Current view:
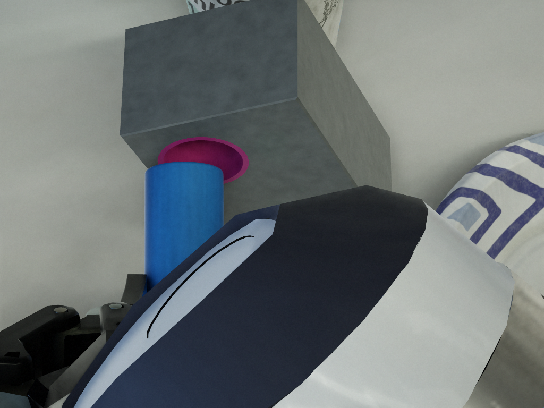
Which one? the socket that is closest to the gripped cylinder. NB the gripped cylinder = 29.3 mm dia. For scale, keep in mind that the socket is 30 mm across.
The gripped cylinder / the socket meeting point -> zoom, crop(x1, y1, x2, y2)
crop(90, 100, 290, 300)
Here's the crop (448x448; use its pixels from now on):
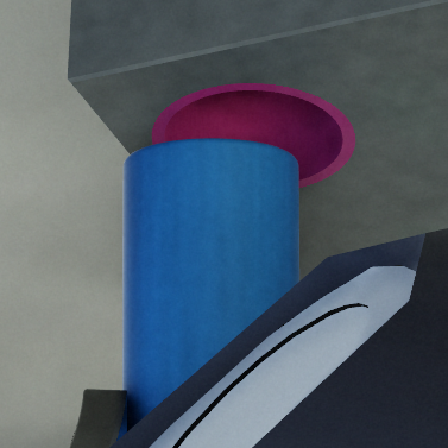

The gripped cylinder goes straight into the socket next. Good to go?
Not yet. Swing the gripped cylinder's tail end 16.5° nearer to the camera, pivoting on its leading end. Shift the gripped cylinder 7.0 mm to the right and 1.8 mm further from the camera. Then push it straight in.

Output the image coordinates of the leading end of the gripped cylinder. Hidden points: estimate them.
(211, 160)

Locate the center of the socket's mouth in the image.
(253, 139)

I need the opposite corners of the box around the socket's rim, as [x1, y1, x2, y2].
[164, 90, 342, 185]

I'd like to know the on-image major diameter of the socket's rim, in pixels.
178

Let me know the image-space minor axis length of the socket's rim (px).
96

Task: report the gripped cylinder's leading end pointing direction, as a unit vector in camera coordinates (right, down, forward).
[-0.01, -0.97, 0.26]

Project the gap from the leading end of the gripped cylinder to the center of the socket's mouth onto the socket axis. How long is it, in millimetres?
5.7 mm

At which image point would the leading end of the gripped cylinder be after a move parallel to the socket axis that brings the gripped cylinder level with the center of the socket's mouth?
(211, 131)
